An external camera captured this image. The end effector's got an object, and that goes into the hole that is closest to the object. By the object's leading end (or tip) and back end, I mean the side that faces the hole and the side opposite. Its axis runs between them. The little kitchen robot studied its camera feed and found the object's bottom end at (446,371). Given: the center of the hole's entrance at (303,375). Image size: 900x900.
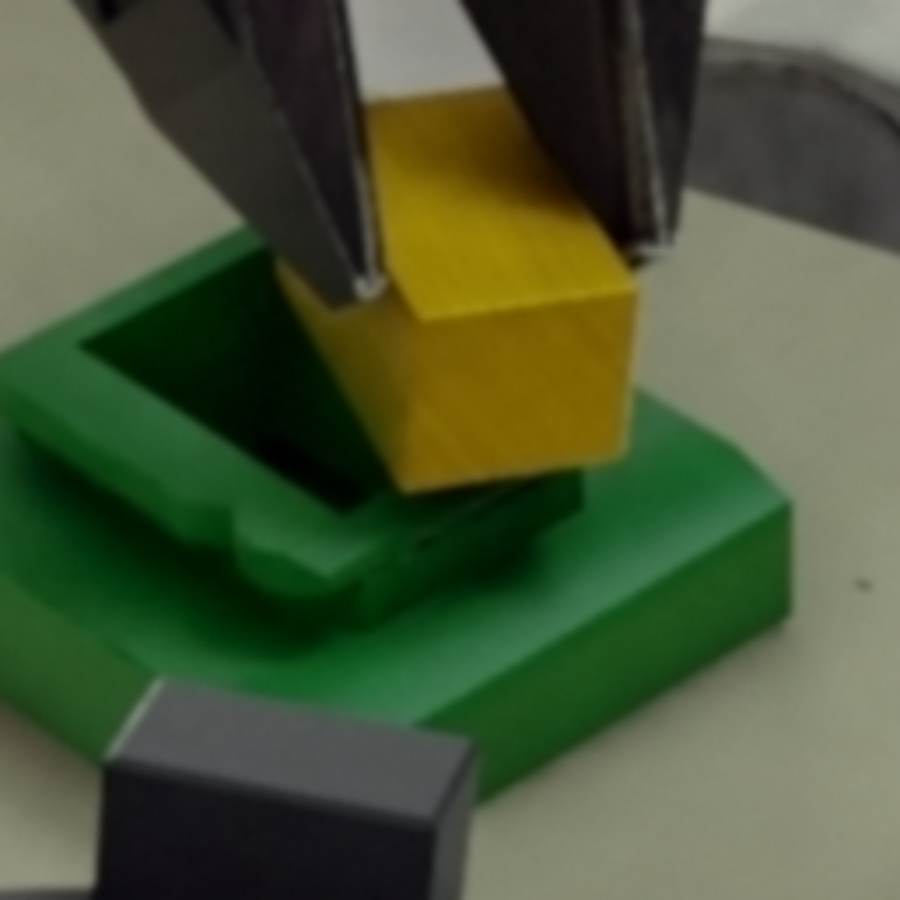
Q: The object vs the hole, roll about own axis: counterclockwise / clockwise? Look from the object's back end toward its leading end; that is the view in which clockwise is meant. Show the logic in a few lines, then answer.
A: Across its leading end, its midline runs from (333,387) to (558,354)
Matched to the hole, that would run from (357,412) to (533,331)
So it's rolled about 22° clockwise
Answer: Clockwise

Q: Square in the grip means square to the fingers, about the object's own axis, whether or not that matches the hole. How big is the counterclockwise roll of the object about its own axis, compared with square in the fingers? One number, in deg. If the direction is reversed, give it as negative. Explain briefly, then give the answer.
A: Across its leading end, its midline runs from (333,387) to (558,354)
Square in the fingers, that would run from (341,398) to (549,344)
So it's rolled about 9° clockwise
Answer: -9

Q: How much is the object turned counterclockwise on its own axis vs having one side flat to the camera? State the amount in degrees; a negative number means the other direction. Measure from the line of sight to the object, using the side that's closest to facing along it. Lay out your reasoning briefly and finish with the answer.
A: Across its leading end, its midline runs from (333,387) to (558,354)
Square to the camera, that would run from (327,360) to (565,382)
So it's rolled about 23° counterclockwise
Answer: 23

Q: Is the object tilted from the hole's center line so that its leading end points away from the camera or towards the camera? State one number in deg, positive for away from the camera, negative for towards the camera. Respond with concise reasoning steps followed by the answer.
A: If it were straight, the object would be seen about 55° from end-on
It's seen about 55° from end-on
Its back end leans 55 - 55 = 0°
Answer: 0

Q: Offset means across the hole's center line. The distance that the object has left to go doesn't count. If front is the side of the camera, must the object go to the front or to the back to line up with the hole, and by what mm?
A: To the back, 2.7 mm.

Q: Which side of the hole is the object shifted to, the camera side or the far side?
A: The camera side, 2.7 mm.

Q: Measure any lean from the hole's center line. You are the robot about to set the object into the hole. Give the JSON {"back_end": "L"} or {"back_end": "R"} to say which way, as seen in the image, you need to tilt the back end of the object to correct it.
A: {"back_end": "L"}

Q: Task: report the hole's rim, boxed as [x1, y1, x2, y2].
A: [70, 241, 539, 517]

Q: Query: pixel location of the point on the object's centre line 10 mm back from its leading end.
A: (458,247)

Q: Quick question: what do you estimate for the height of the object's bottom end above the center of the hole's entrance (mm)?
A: 1.7 mm

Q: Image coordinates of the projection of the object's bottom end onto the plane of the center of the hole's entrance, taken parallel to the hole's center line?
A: (447,391)

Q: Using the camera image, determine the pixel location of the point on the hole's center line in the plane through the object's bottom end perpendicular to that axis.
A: (301,354)
